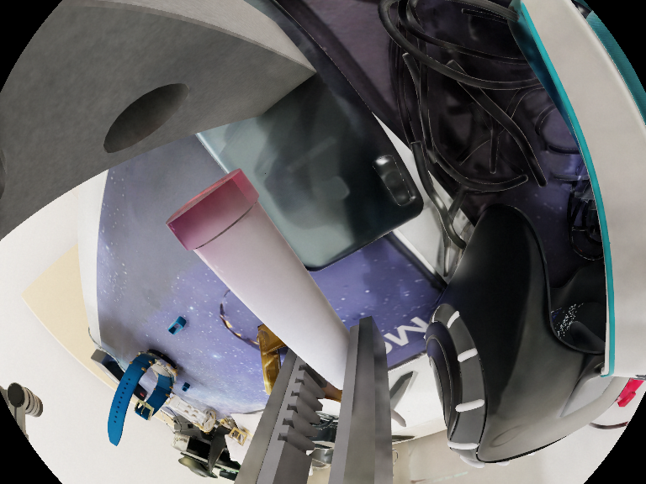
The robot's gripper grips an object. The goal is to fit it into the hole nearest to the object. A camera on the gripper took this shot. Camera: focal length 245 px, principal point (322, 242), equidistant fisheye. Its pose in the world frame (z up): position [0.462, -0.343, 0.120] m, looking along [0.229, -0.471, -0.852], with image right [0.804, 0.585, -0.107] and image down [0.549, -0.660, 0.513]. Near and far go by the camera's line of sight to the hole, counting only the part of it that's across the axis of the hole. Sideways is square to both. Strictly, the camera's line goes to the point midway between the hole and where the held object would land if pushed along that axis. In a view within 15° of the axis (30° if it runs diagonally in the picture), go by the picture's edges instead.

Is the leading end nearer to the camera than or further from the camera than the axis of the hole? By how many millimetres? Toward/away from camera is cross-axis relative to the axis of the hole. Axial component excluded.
Further, 2.7 mm
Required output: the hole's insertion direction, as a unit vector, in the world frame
[-0.95, 0.32, 0.00]
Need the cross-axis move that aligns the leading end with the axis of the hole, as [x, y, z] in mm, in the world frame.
[0.6, 1.8, 2.0]
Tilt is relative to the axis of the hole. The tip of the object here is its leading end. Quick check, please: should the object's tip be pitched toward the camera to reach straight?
No
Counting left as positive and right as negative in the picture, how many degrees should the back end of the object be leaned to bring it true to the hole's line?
-4.3°
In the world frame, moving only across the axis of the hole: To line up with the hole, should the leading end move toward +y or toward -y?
+y
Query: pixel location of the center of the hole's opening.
(146, 117)
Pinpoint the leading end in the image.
(201, 192)
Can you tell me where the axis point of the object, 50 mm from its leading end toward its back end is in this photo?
(327, 349)
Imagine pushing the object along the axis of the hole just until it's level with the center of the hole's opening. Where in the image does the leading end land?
(149, 123)
